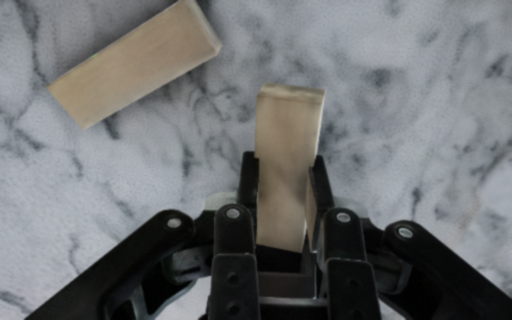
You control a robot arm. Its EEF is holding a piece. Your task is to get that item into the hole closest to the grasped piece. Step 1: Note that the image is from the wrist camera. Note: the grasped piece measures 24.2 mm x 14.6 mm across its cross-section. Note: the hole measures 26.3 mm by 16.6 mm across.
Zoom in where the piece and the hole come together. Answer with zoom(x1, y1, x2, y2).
zoom(140, 30, 420, 310)
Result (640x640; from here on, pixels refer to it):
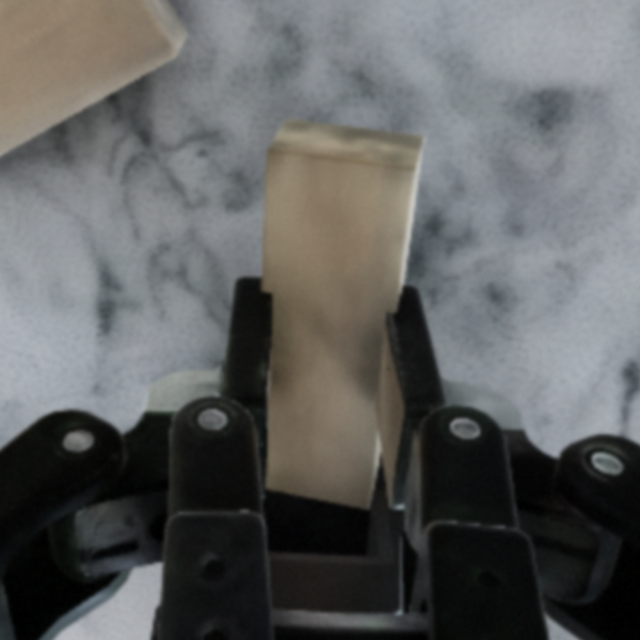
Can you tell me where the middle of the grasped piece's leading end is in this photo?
x=317, y=474
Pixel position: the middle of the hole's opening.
x=310, y=521
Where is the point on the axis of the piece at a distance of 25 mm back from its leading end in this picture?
x=325, y=381
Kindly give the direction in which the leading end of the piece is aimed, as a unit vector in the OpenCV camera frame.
[-0.03, 0.84, 0.54]
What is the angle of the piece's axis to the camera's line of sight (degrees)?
46
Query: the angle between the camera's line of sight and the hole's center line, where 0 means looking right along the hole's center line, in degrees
44
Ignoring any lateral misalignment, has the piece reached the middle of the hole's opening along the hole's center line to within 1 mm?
No
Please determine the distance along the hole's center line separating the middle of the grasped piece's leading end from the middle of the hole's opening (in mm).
2.9
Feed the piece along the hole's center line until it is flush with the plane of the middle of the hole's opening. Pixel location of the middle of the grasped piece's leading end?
x=316, y=484
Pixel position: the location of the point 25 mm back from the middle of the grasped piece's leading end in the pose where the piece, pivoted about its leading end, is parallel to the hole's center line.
x=325, y=380
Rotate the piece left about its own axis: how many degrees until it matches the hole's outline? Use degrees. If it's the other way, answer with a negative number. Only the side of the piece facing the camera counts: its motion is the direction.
-12
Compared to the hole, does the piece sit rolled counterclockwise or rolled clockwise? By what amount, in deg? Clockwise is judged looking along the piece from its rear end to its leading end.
12° clockwise
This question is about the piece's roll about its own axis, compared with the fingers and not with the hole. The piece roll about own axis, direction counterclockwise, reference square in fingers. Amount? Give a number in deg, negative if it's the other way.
-13
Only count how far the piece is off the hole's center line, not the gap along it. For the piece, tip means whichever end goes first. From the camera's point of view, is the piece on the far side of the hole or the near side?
The far side
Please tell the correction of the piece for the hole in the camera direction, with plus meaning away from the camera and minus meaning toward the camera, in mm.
-10.7 mm
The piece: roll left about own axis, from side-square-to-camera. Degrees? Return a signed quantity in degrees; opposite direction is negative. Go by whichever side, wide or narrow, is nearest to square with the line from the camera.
+8
